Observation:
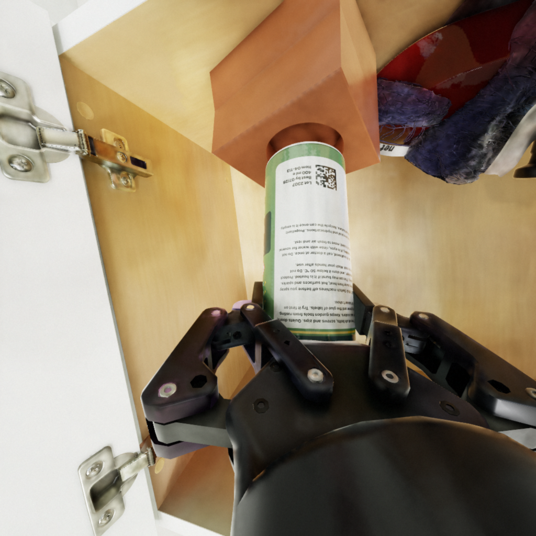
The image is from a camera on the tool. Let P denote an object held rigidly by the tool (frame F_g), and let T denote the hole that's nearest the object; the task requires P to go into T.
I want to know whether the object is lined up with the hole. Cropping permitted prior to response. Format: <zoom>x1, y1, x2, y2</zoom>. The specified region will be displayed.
<zoom>110, 100, 440, 430</zoom>
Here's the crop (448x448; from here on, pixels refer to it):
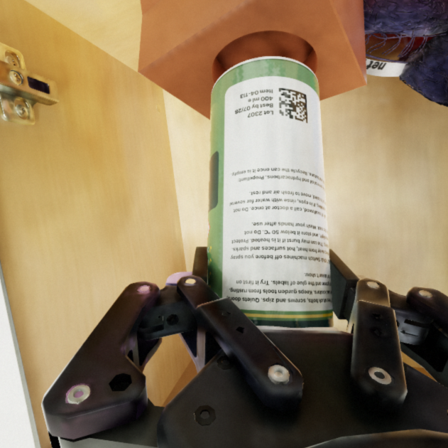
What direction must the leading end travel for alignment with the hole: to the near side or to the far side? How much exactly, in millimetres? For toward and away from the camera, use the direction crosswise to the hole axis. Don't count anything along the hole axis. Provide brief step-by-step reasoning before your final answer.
Leading end at (263, 95), hole at (263, 73)
Gap along the axis ≈ 20.9 mm
Pushed straight in, it lands at (263, 64)
Its miss has a component of 8.7 px to the near side
Scale that way ≈ 1.08 px/mm
Offset = 8.7 / 1.08 = 8.1 mm
Final answer: 8.1 mm to the far side
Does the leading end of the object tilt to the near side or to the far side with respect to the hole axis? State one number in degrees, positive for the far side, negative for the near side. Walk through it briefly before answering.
Leading end at (263, 95)
50 mm back along its center line: (264, 171)
If it were straight, that would be at (262, 172)
The difference has a component of 1.6 px to the near side
At about 0.58 px/mm, that's 1.6 / 0.58 = 2.8 mm
Its back end leans asin(2.8 / 50) = 3° that way, so its leading end points to the far side
Final answer: 3
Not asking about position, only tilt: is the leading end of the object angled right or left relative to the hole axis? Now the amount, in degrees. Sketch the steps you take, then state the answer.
Leading end at (263, 95)
50 mm back along its center line: (264, 171)
If it were straight, that would be at (262, 172)
The difference has a component of 2.0 px right
At about 1.72 px/mm, that's 2.0 / 1.72 = 1.2 mm
Its back end leans asin(1.2 / 50) = 1° that way, so its leading end points left
Final answer: 1° left
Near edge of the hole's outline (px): (263, 31)
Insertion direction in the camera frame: [0.03, -0.99, 0.14]
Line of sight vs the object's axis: 54°
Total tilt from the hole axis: 3°
